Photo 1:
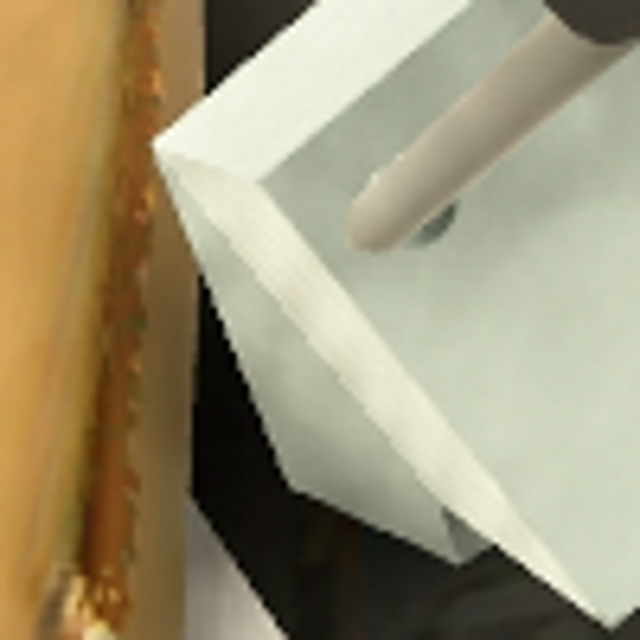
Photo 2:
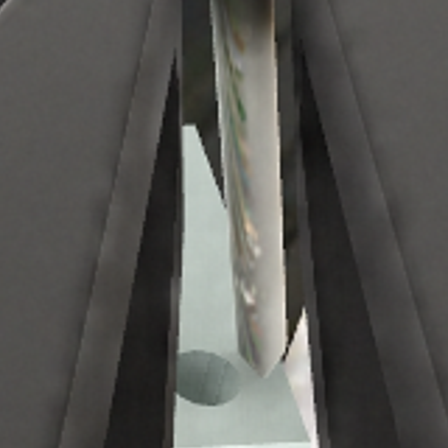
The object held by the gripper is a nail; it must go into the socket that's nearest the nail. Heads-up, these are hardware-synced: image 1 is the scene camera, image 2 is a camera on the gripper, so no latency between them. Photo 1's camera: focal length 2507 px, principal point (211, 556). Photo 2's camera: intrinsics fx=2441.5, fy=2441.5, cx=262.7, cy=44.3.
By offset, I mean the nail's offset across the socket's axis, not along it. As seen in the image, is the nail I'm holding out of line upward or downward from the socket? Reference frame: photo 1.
downward

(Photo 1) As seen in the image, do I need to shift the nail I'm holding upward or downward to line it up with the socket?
upward

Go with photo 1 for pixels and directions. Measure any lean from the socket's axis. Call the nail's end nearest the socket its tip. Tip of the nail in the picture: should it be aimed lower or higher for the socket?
higher

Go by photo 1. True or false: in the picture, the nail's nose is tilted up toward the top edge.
False

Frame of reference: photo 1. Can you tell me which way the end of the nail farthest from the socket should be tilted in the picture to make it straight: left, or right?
Left

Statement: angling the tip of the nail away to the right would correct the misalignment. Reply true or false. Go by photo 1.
true

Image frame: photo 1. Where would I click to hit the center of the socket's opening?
(412, 199)

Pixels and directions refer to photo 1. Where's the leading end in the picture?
(353, 243)

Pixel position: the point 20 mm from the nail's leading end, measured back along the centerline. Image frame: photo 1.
(460, 148)

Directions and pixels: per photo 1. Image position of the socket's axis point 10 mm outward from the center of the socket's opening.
(452, 211)

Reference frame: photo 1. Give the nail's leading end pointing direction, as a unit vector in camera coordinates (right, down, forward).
[-0.25, 0.15, 0.96]

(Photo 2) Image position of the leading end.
(263, 374)

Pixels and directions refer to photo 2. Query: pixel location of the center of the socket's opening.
(203, 377)

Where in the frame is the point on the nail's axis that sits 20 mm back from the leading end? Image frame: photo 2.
(255, 241)

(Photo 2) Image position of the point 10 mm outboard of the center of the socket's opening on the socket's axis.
(229, 287)

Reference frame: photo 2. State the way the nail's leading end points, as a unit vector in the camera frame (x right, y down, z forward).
[0.03, 0.60, 0.80]

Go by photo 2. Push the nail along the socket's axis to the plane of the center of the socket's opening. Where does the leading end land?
(261, 379)

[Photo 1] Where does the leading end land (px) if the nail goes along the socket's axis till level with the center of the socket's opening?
(351, 242)
